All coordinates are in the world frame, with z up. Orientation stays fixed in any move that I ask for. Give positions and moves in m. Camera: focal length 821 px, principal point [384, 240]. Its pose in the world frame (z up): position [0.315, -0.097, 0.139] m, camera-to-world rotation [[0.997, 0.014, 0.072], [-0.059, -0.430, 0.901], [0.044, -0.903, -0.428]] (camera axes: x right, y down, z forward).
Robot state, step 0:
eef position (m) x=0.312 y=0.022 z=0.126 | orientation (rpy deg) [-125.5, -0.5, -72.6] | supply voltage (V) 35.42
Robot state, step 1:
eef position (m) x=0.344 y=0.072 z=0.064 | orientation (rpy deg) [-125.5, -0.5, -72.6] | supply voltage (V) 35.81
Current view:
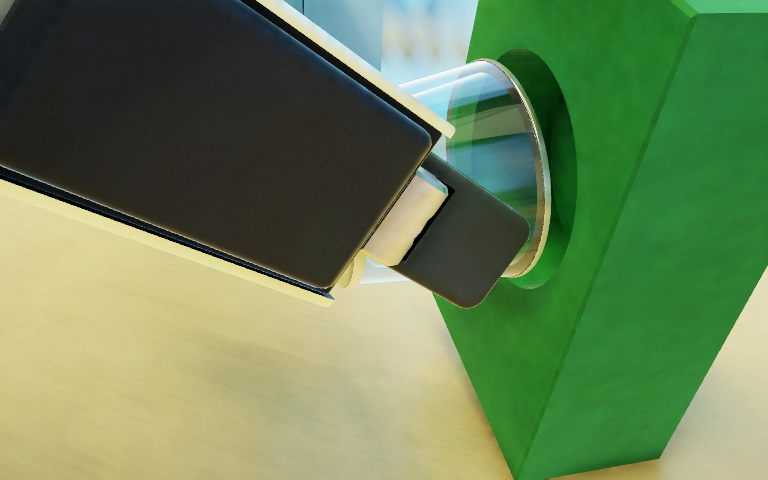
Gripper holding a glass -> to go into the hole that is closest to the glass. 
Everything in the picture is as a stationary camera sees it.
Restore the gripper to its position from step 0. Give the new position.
x=0.312 y=0.022 z=0.126
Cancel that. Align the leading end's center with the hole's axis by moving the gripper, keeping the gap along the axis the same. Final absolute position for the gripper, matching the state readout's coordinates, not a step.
x=0.344 y=0.071 z=0.064
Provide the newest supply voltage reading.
35.81 V
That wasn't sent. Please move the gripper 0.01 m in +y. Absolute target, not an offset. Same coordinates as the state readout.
x=0.344 y=0.082 z=0.064
